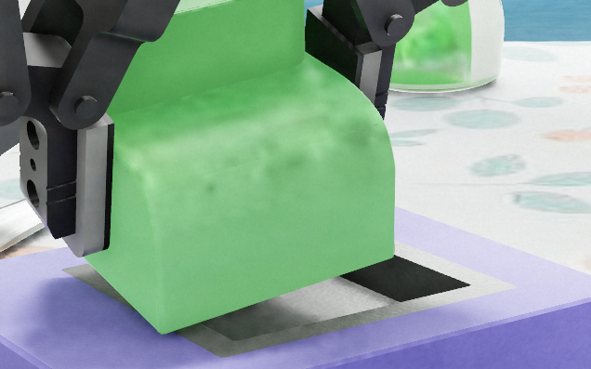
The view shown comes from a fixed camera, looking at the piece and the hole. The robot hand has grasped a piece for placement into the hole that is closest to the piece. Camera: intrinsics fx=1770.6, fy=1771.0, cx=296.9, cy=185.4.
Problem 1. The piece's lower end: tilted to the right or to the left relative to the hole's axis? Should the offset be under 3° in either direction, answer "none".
none

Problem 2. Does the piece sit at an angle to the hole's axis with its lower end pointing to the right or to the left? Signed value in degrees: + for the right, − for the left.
-1

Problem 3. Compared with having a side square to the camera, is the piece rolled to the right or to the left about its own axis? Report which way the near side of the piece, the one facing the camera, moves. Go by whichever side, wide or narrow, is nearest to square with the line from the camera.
Right

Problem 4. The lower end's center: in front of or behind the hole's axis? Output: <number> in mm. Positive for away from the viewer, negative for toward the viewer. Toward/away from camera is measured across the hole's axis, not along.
1

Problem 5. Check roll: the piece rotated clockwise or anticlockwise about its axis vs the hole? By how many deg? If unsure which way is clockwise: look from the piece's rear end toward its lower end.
Clockwise, 1°

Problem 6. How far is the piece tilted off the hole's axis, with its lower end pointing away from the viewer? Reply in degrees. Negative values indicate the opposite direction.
14

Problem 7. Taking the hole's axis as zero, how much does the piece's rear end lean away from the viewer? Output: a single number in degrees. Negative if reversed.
-14
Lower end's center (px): (214, 237)
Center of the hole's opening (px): (282, 277)
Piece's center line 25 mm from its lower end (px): (211, 143)
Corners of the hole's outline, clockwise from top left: (101, 270), (321, 226), (472, 285), (234, 341)
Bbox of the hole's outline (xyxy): [101, 226, 472, 341]
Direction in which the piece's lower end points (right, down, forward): [0.01, 0.88, 0.47]
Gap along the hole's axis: 10 mm
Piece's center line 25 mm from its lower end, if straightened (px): (210, 134)
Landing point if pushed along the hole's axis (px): (216, 279)
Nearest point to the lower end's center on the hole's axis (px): (281, 236)
